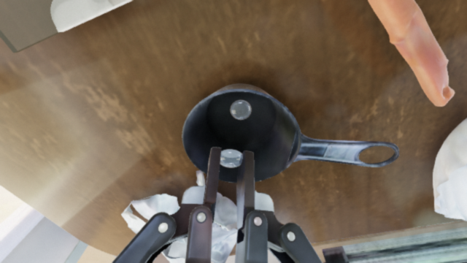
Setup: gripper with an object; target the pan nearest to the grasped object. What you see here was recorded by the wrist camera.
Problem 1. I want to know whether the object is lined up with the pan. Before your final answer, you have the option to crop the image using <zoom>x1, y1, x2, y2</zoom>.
<zoom>120, 0, 380, 260</zoom>
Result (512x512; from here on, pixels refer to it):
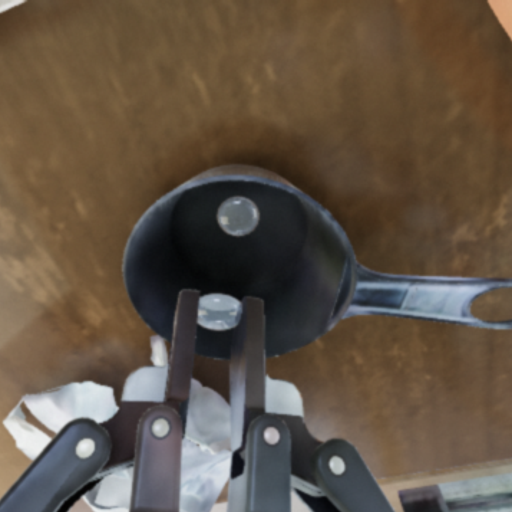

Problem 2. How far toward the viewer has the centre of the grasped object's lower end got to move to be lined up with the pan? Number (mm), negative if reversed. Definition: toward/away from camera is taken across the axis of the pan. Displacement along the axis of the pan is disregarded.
-1

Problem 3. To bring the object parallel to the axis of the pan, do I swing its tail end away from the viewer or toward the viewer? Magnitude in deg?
24.1° toward

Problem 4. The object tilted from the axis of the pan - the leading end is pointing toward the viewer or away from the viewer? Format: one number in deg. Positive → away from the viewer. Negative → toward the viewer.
-24.1
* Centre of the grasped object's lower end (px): [218, 303]
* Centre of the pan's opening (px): [237, 282]
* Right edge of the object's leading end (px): [243, 304]
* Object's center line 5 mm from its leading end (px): [217, 315]
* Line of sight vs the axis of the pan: 35.9°
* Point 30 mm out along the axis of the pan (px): [236, 335]
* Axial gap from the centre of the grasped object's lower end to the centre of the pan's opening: 14 mm
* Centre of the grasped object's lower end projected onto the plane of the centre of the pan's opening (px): [220, 279]
